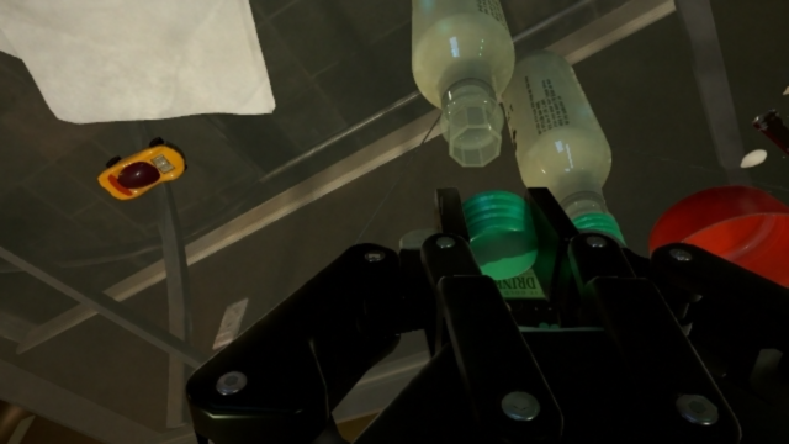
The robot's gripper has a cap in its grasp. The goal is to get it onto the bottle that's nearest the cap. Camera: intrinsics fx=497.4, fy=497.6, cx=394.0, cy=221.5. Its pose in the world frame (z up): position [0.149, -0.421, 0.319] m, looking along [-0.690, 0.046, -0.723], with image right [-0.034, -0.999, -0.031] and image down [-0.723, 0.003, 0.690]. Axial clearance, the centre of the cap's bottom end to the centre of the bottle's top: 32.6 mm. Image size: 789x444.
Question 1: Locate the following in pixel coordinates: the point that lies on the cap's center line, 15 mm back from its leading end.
(497, 251)

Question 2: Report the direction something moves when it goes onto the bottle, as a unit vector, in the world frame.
[0.00, 0.00, -1.00]

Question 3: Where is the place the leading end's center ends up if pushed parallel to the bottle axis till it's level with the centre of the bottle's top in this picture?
(482, 159)

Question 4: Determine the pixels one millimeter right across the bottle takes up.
2.7

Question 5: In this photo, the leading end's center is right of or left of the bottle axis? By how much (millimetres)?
Right, 2 mm

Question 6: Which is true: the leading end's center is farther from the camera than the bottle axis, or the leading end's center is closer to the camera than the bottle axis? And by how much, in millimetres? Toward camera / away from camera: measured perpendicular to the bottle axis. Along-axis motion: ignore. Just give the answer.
Farther, 6 mm

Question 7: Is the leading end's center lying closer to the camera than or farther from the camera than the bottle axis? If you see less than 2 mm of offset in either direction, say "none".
Farther

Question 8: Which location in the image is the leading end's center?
(491, 217)

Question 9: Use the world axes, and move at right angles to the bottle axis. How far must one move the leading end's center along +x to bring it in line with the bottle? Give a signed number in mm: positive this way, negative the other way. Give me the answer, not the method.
6

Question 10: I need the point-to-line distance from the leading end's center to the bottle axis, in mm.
7 mm

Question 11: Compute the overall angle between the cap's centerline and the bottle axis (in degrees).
1°
